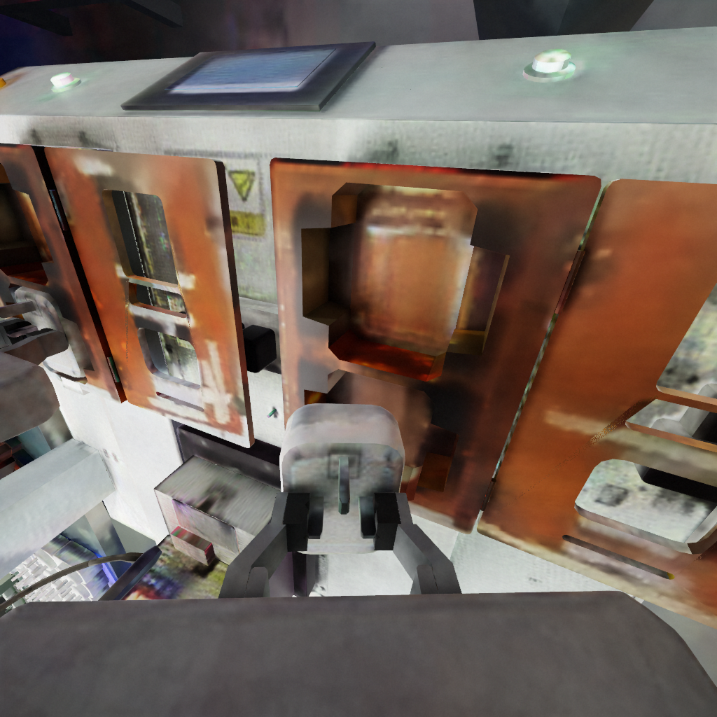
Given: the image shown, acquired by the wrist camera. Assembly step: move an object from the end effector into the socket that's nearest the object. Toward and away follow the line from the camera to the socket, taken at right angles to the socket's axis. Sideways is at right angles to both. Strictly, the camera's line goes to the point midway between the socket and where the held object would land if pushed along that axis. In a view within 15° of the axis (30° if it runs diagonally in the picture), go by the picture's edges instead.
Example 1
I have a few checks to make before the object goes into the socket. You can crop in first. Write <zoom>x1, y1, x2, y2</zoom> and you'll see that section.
<zoom>180, 290, 520, 630</zoom>
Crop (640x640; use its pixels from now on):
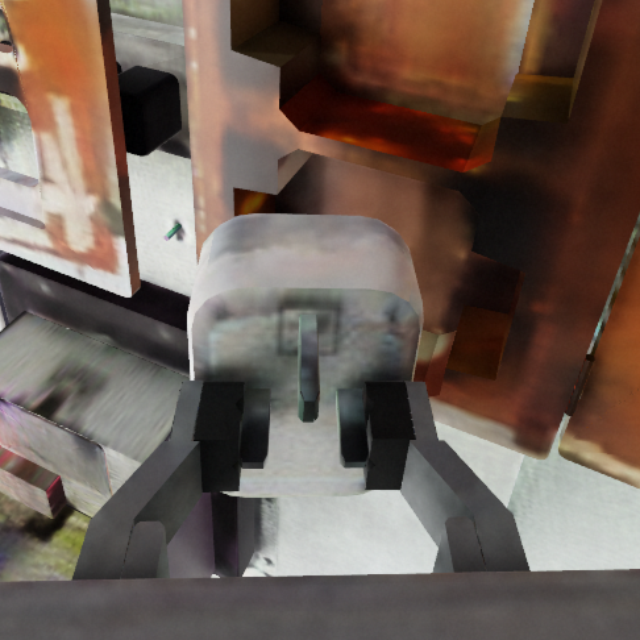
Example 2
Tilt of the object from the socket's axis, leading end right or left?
left
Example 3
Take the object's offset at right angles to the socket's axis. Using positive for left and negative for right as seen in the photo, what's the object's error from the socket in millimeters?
+10.2 mm
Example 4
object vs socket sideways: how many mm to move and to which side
10.2 mm, right
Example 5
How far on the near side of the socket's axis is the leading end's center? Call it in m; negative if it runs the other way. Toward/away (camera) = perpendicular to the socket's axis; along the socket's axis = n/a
-0.0041
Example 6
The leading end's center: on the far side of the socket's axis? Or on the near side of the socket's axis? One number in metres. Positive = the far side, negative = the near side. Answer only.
+0.0041
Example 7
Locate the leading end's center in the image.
(302, 318)
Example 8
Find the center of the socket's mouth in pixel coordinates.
(362, 281)
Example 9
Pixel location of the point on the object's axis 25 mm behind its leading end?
(302, 390)
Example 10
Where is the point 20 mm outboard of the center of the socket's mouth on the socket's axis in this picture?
(339, 325)
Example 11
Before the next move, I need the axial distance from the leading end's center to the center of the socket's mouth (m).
0.0214
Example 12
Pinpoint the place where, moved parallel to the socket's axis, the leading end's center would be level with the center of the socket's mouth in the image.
(329, 273)
